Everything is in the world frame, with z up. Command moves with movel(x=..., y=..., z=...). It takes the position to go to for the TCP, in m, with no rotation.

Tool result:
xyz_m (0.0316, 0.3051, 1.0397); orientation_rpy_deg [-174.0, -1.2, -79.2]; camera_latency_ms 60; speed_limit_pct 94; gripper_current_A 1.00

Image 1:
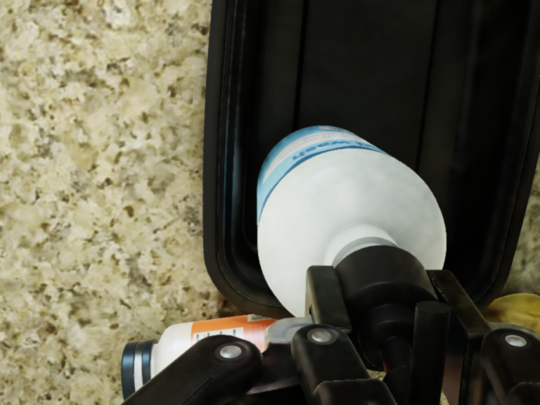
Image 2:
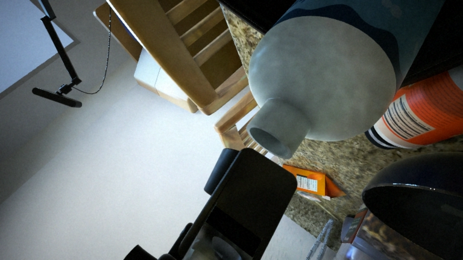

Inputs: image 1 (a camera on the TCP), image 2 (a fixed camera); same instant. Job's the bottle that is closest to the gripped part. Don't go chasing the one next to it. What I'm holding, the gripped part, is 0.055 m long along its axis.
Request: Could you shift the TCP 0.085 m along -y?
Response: movel(x=0.0316, y=0.2201, z=1.0397)
